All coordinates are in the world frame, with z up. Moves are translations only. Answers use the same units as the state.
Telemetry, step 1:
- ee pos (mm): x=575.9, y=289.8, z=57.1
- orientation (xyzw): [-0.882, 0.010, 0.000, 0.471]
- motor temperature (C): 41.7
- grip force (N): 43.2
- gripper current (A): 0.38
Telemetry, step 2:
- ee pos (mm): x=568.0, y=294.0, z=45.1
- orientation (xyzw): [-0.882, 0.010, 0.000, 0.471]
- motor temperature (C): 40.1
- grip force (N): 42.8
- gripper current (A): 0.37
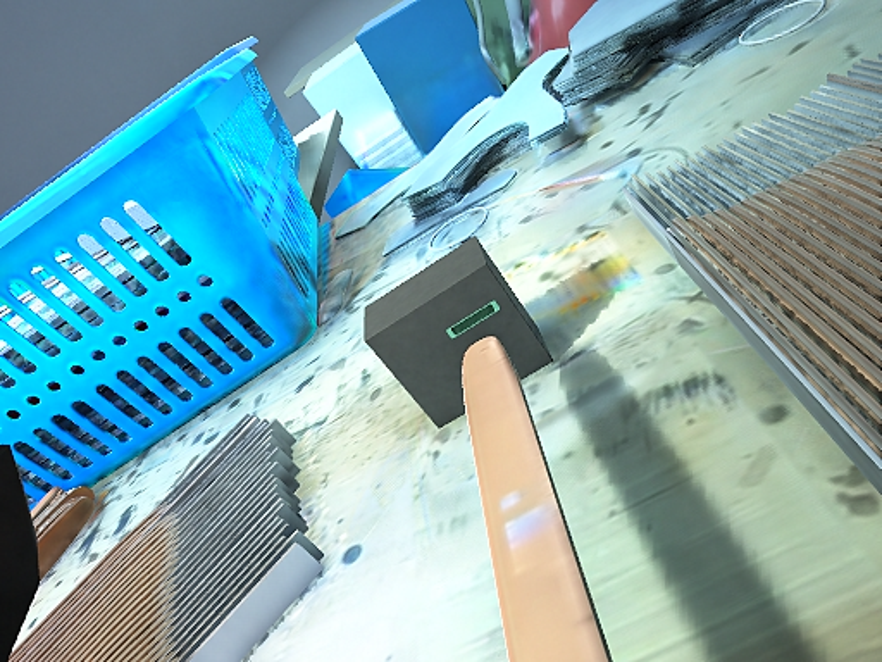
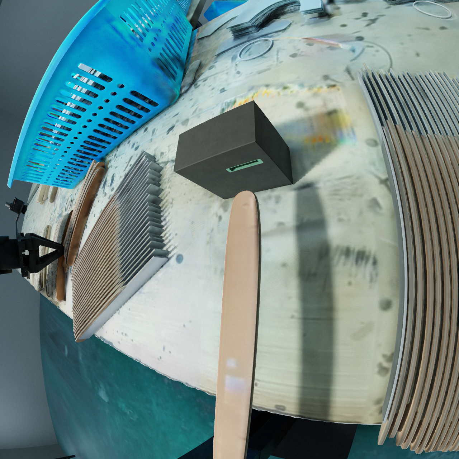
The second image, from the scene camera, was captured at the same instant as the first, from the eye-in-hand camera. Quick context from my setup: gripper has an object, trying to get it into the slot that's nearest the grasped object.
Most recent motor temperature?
40.1 C
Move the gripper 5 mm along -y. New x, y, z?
x=568.0, y=289.0, z=45.1
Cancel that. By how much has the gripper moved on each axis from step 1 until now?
x=-7.9, y=4.2, z=-12.0
